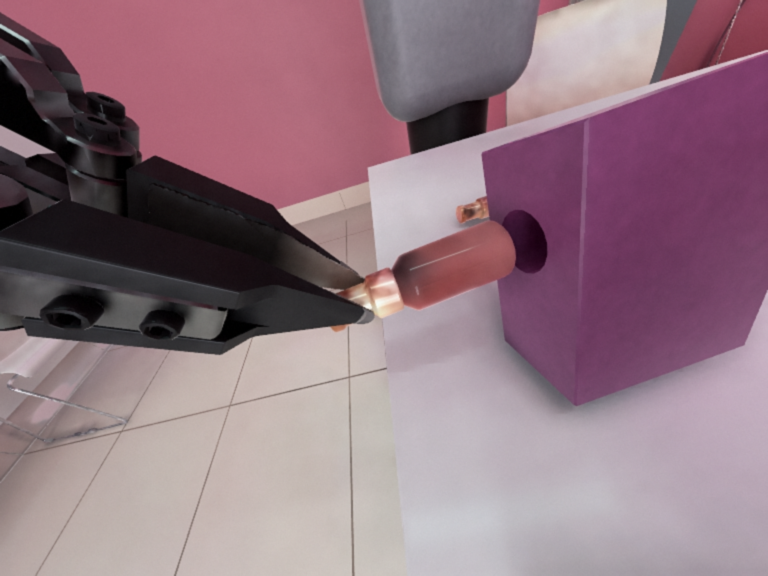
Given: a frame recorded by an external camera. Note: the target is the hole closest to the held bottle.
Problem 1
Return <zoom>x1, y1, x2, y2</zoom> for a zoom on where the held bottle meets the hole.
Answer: <zoom>300, 60, 650, 410</zoom>
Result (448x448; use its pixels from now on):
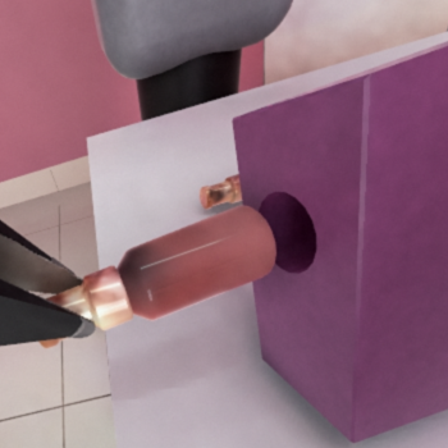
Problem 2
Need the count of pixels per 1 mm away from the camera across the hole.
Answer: 2.7
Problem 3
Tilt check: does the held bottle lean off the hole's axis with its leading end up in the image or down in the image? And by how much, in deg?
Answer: up, 1°
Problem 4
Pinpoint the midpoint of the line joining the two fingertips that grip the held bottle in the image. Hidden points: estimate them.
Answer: x=89, y=309
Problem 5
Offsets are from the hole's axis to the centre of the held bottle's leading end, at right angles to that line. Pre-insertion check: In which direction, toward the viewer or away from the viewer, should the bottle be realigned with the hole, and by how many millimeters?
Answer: Toward the viewer, 3.6 mm
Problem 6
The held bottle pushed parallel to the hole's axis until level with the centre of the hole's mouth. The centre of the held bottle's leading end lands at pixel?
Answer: x=273, y=232
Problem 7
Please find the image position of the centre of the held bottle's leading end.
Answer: x=254, y=239
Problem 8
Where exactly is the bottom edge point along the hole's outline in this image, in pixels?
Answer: x=298, y=273
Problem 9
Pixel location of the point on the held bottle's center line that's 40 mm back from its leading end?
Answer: x=106, y=297
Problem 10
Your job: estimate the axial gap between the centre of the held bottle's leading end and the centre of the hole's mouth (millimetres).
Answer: 5.0 mm
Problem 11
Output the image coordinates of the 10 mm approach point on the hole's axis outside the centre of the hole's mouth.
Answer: x=244, y=247
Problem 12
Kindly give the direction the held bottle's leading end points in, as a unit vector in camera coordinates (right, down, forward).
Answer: [0.93, -0.36, 0.01]
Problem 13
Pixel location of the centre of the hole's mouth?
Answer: x=283, y=233
